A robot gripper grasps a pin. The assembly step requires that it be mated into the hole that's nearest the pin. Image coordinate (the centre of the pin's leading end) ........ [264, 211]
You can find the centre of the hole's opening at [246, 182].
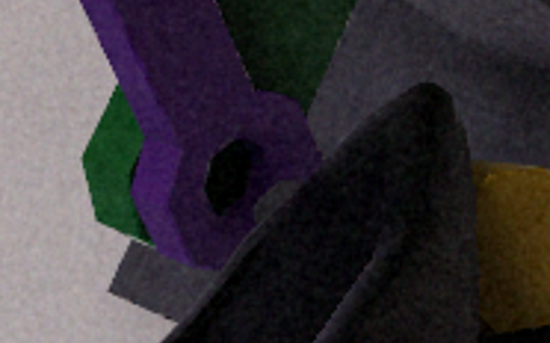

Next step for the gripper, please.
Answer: Swing the pin's back end 5 degrees toward the bottom of the picture and 13 degrees to the far side, pivoting on its leading end. Shift the pin 2 mm toward the top of the picture. Then push it straight in.
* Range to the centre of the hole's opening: 22.7 cm
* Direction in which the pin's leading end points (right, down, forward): [-0.56, -0.04, 0.83]
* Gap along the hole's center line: 4 mm
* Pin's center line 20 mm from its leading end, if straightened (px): [404, 260]
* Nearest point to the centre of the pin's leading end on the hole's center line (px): [272, 191]
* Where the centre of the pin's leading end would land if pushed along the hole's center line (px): [239, 202]
